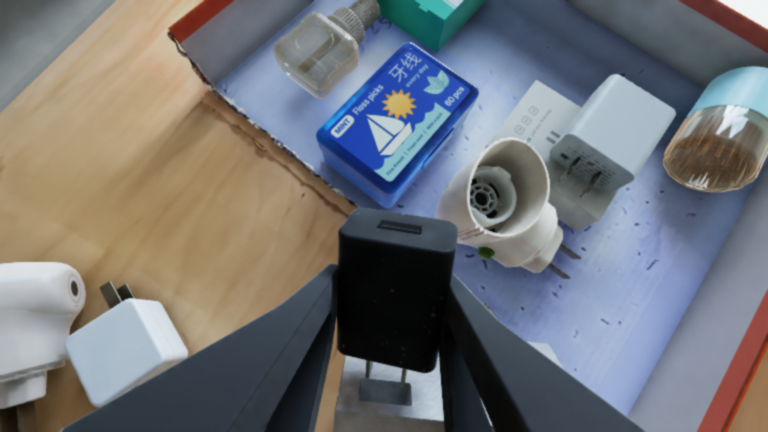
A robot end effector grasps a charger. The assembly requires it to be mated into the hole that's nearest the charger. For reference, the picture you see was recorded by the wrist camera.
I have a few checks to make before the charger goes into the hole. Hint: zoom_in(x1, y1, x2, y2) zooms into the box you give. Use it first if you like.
zoom_in(260, 220, 470, 430)
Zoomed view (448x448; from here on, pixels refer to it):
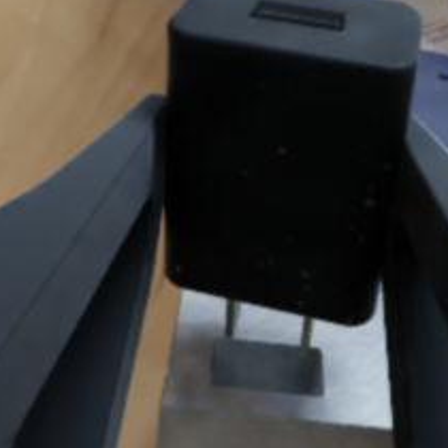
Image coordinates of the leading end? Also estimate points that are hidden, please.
(269, 333)
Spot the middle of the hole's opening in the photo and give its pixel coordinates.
(267, 365)
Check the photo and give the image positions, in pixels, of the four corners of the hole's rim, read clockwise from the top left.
(214, 336), (321, 347), (324, 397), (208, 385)
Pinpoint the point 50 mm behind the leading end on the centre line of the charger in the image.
(293, 75)
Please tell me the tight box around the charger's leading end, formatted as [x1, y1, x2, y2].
[223, 309, 313, 358]
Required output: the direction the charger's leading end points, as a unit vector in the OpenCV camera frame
[-0.07, 0.90, 0.42]
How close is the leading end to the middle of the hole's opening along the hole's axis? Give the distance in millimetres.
2 mm
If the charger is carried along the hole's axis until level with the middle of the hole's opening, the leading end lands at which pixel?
(267, 343)
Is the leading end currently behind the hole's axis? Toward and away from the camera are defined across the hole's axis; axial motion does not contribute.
Yes
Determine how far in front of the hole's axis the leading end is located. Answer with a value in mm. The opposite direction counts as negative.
-5
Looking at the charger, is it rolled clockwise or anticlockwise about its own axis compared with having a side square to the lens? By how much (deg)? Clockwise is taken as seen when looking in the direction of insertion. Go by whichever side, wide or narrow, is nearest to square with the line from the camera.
Clockwise, 8°
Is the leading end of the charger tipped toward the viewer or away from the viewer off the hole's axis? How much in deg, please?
Away, 7°
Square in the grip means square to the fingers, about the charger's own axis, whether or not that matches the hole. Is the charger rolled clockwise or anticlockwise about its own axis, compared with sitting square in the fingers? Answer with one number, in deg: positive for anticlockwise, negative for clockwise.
-10
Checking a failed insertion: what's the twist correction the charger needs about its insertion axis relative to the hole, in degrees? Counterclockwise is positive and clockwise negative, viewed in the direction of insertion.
11°
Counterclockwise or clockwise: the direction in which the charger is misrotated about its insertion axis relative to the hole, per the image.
clockwise
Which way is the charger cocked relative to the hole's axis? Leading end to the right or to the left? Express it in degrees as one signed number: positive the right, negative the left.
1
